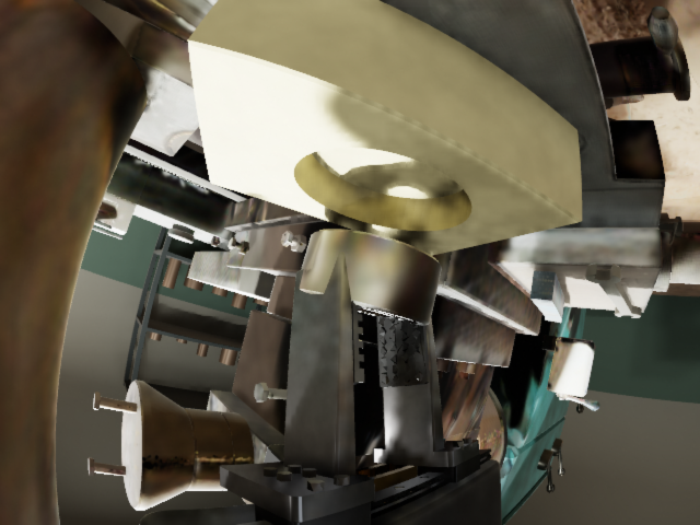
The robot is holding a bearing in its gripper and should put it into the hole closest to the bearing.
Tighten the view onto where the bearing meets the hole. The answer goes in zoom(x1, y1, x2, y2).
zoom(200, 50, 560, 410)
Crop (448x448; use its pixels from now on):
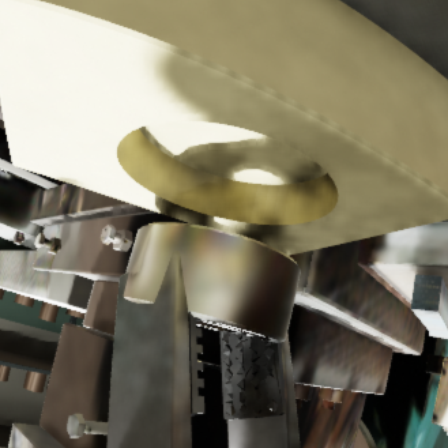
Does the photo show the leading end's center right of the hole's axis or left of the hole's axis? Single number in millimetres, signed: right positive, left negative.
2.6
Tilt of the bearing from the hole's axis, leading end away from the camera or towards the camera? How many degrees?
Towards, 1 degree
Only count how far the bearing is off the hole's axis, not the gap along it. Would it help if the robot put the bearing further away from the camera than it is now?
No
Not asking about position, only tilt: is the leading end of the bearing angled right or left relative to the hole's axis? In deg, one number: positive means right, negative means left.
1
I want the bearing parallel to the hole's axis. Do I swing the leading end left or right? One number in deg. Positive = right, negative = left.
-1
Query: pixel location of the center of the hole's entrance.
[225, 183]
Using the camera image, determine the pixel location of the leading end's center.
[219, 251]
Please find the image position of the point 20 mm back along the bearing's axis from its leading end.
[202, 316]
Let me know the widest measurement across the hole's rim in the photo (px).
226 px
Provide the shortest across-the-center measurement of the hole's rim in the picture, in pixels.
92 px
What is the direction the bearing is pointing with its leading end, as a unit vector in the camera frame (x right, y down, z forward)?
[0.25, -0.95, 0.18]
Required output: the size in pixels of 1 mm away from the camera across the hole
1.6
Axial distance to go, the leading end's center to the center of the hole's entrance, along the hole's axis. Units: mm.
10.1 mm
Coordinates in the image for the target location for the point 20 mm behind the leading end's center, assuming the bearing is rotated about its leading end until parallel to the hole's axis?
[203, 316]
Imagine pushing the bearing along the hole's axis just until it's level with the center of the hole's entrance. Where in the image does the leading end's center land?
[226, 220]
